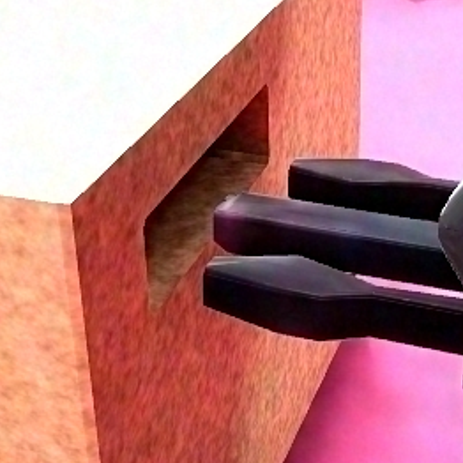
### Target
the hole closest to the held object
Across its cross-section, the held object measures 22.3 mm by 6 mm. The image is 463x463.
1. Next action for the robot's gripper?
Turn the held object 3 deg anticlockwise, as seen from its tail end. Shift the held object 2 mm toward the top of the picture and 6 mm further from the camera. Then guide it straight in.
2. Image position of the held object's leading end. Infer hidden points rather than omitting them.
(221, 219)
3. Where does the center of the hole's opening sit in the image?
(215, 187)
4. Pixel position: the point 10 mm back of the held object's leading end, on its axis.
(353, 241)
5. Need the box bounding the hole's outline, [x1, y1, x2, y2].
[142, 81, 269, 319]
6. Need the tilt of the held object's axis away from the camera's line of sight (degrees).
70 deg
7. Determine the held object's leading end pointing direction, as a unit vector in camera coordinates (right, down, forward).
[-0.98, -0.15, 0.12]
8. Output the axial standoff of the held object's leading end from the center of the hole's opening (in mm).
3 mm
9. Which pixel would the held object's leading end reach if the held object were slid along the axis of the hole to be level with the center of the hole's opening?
(182, 213)
